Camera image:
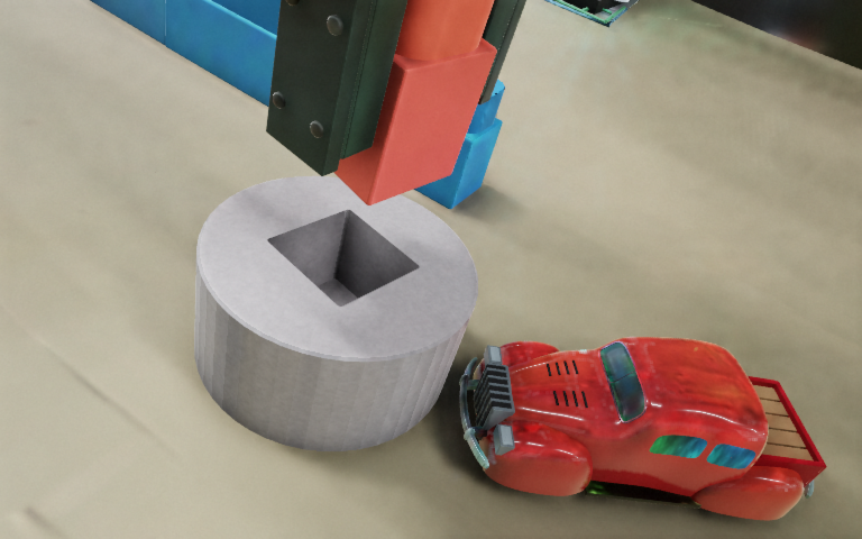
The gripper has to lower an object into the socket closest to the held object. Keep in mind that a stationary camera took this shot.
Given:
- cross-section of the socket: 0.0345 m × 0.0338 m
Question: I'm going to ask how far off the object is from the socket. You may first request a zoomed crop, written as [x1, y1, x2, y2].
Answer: [170, 0, 600, 430]
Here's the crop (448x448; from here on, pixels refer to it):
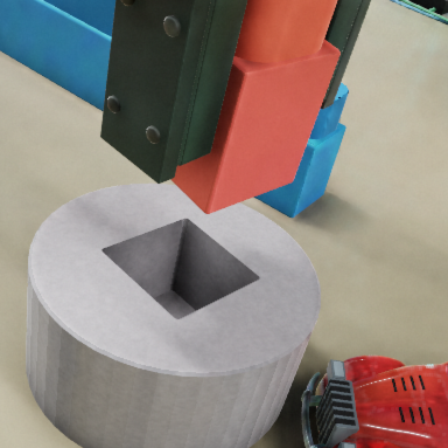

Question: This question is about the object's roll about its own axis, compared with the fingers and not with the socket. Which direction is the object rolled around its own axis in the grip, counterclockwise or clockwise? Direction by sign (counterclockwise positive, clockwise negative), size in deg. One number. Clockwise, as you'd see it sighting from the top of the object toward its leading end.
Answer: -7

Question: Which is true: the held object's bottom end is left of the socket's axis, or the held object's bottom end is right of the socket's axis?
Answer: Right

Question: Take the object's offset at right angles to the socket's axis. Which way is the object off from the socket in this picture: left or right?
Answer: right

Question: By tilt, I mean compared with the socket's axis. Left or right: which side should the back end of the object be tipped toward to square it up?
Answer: Left

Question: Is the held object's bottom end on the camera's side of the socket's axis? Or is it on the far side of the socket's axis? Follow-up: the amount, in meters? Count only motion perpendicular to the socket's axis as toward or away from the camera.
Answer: 0.000 m

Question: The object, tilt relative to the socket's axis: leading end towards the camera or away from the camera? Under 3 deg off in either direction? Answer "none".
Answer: Away

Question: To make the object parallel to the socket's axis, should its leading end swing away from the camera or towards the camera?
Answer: Towards

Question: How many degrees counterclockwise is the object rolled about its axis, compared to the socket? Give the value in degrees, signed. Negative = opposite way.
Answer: -2
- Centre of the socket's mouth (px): (182, 264)
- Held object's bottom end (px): (213, 161)
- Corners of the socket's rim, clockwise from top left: (100, 249), (186, 217), (261, 278), (177, 320)
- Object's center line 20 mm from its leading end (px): (230, 96)
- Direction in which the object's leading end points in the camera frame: [-0.27, 0.68, 0.68]
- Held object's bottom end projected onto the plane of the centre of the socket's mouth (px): (190, 266)
